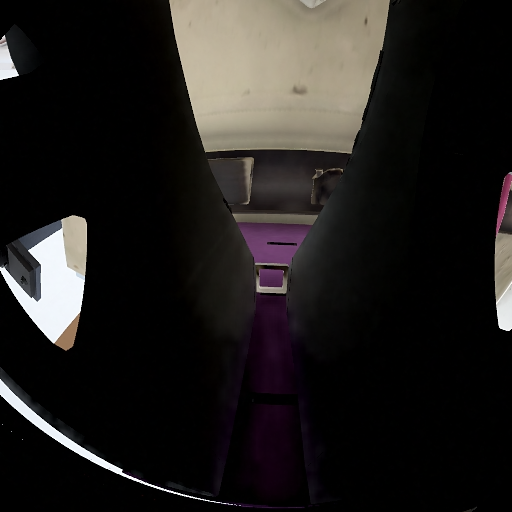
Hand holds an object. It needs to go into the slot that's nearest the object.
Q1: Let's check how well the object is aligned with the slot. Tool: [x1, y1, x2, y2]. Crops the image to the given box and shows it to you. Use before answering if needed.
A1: [200, 230, 300, 330]
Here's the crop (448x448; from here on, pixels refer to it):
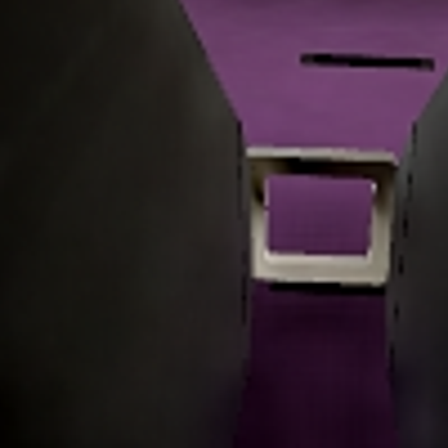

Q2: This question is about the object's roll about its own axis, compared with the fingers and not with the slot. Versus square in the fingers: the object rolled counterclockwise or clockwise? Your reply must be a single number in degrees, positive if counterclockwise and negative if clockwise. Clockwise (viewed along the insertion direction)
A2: -1

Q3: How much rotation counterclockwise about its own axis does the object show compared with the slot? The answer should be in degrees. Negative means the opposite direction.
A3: 1

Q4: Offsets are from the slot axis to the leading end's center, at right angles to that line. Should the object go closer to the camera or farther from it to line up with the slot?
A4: Farther

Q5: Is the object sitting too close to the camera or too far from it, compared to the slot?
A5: Too close
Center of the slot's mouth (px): [367, 284]
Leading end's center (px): [316, 276]
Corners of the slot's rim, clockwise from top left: [291, 271], [442, 278], [444, 296], [289, 290]
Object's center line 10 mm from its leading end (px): [320, 186]
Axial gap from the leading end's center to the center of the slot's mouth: 3.1 mm
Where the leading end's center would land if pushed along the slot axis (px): [315, 302]
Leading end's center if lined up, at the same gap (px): [369, 258]
